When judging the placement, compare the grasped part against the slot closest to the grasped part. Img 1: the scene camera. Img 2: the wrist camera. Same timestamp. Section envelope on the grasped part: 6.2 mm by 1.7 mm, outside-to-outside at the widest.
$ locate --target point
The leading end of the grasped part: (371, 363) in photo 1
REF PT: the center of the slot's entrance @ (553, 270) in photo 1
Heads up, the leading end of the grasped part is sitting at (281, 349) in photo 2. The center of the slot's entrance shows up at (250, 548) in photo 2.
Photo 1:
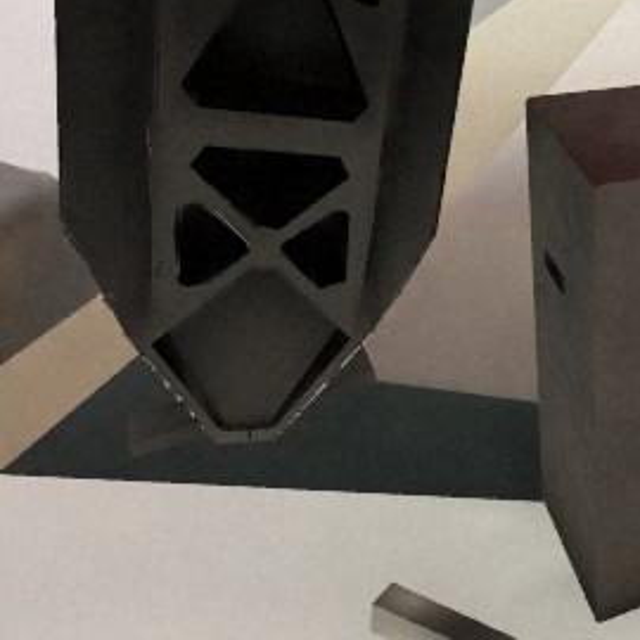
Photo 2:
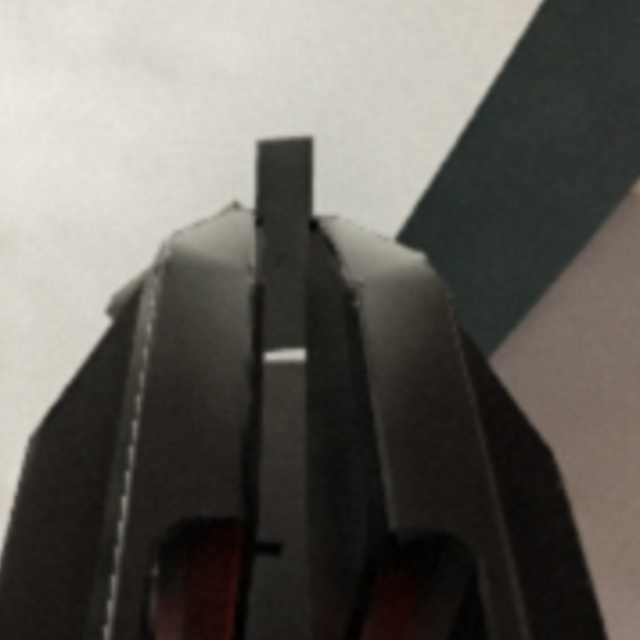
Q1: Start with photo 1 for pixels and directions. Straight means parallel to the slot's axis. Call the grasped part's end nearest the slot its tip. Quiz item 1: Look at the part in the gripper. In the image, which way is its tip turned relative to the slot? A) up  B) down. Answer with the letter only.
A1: A
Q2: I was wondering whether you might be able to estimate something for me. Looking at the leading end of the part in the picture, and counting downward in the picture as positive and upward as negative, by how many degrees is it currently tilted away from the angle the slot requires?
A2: -5.2°
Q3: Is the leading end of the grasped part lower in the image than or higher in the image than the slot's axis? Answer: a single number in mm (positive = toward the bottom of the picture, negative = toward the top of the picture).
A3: 6.0
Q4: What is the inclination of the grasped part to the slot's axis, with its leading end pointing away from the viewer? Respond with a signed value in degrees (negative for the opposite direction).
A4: -1.9
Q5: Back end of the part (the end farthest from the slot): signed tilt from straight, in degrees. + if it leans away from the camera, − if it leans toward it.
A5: 1.9°
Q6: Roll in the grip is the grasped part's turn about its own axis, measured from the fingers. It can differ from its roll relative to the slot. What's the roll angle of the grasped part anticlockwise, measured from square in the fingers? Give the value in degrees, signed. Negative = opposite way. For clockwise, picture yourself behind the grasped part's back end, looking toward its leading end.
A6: 5.6
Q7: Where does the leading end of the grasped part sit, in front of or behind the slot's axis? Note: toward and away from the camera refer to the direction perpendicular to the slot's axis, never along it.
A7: behind
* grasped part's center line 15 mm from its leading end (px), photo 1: (222, 409)
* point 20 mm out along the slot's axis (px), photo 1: (369, 307)
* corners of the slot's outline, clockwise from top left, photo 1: (544, 246), (563, 276), (563, 296), (544, 265)
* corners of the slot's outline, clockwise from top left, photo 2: (219, 540), (282, 541), (282, 556), (218, 554)
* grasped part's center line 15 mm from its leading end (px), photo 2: (282, 216)
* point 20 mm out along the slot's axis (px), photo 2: (253, 394)
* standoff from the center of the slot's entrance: 20.5 mm
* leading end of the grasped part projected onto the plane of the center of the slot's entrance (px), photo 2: (276, 500)
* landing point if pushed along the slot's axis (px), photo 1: (548, 323)
